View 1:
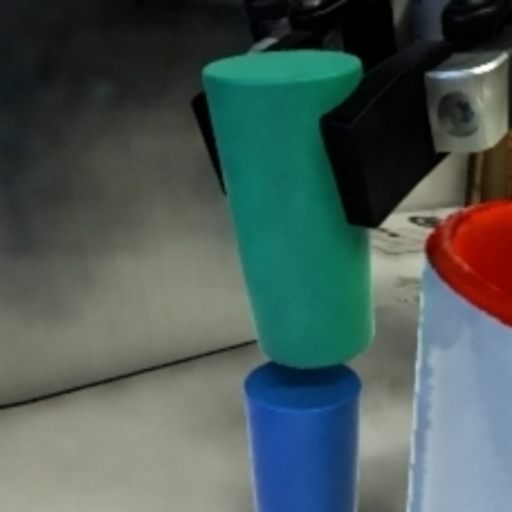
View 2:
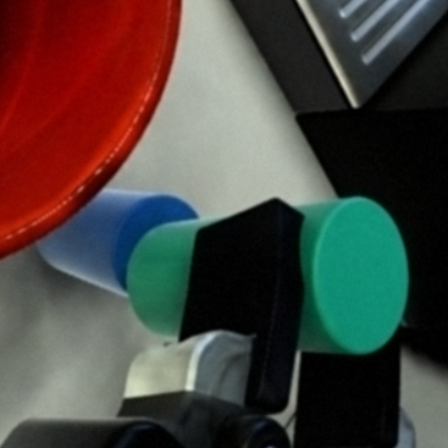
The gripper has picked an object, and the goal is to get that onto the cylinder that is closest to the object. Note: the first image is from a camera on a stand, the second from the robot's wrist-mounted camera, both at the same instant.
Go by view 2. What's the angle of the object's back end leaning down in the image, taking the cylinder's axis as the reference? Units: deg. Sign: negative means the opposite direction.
-10
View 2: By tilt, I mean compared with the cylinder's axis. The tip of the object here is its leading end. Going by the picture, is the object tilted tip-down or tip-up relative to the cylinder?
tip-down
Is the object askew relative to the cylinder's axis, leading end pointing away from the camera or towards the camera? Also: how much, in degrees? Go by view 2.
Towards, 1°
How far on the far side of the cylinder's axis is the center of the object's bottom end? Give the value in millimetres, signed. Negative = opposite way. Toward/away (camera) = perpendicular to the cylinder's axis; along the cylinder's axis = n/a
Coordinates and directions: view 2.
-0.1
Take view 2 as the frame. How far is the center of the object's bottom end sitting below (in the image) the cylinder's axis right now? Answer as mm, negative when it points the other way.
6.8
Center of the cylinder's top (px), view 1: [303, 380]
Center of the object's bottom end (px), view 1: [316, 336]
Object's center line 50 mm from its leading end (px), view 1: [289, 115]
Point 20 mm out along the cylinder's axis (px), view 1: [302, 304]
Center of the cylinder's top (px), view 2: [162, 250]
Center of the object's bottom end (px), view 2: [175, 281]
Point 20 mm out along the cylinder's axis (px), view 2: [206, 260]
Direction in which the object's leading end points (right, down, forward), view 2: [-0.71, 0.13, 0.69]
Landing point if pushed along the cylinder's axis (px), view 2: [155, 275]
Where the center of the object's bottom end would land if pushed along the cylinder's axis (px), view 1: [316, 370]
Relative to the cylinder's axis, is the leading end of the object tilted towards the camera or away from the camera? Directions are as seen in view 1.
Away
